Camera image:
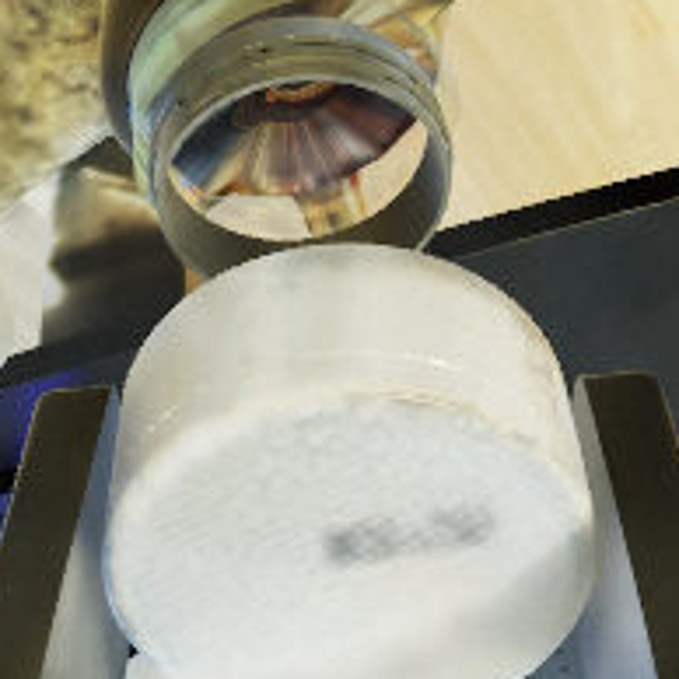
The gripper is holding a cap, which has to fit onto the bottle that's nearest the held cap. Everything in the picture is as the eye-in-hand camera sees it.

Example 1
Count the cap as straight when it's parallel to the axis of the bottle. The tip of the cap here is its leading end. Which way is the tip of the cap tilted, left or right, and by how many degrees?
Right, 4.1 degrees

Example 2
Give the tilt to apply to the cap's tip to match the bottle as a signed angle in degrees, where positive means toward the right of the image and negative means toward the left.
-4.1°

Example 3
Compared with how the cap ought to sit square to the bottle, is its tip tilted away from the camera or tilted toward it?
Away from the camera

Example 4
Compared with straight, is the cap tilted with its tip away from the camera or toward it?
It's tilted with its tip away from the camera.
